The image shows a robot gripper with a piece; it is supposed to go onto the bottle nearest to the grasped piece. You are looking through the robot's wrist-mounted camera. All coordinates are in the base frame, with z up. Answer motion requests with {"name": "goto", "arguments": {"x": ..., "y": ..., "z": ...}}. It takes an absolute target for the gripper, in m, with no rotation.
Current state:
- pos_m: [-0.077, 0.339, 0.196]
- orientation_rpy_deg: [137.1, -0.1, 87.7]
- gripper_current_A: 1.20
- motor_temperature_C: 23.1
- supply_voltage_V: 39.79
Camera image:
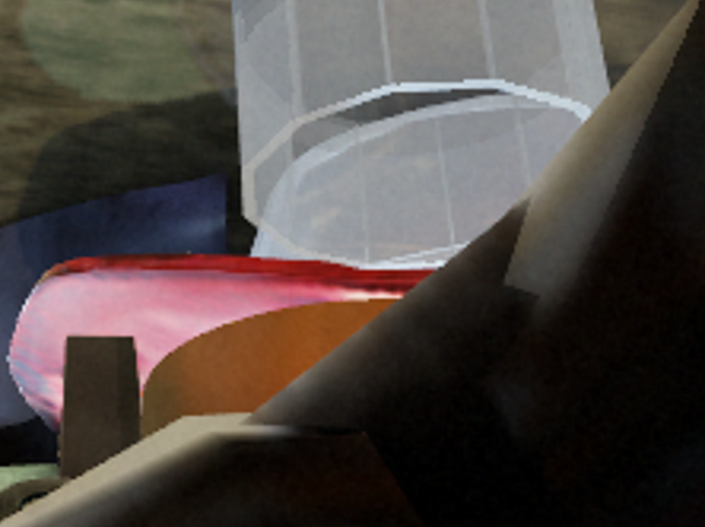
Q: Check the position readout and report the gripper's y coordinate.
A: 0.339

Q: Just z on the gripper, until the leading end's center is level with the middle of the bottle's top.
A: {"name": "goto", "arguments": {"x": -0.077, "y": 0.339, "z": 0.174}}

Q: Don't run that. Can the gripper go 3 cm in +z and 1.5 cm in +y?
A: {"name": "goto", "arguments": {"x": -0.077, "y": 0.354, "z": 0.226}}
